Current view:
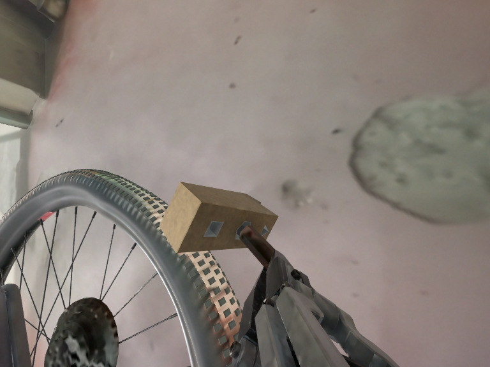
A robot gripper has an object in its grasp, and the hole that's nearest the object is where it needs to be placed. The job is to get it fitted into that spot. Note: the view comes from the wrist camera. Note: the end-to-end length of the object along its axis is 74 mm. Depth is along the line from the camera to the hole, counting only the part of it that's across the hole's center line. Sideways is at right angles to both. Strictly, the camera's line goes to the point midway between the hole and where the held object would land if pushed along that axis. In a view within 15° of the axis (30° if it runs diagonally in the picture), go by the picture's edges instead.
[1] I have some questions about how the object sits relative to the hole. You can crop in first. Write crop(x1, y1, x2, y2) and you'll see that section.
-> crop(200, 200, 300, 300)
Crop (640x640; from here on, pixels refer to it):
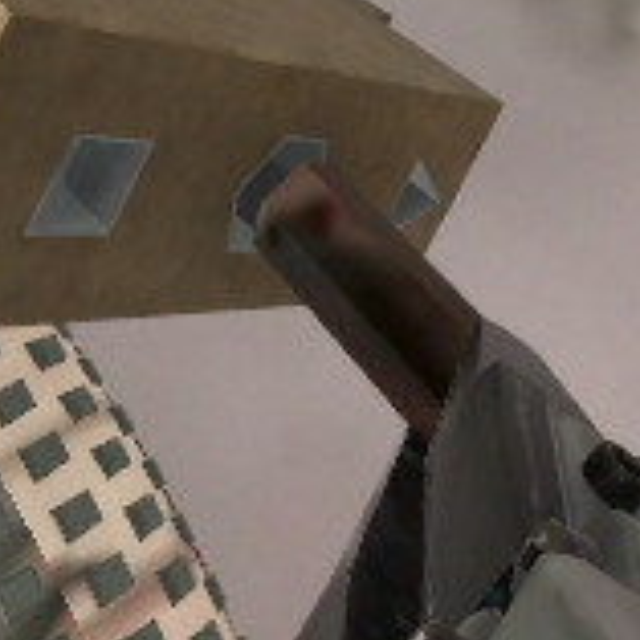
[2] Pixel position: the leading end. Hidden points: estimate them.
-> (292, 203)
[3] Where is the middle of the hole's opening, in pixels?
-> (278, 195)
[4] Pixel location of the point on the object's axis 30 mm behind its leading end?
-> (452, 364)
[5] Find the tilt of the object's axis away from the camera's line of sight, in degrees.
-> 62 degrees
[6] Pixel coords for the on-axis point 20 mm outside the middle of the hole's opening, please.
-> (381, 285)
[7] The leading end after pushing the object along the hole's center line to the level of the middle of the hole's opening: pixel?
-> (280, 192)
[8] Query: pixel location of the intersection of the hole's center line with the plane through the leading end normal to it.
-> (291, 206)
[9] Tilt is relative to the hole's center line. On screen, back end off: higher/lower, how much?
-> Lower, 4°
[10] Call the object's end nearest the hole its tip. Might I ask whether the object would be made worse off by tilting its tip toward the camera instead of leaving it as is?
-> Yes
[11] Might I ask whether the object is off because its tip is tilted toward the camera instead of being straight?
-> Yes
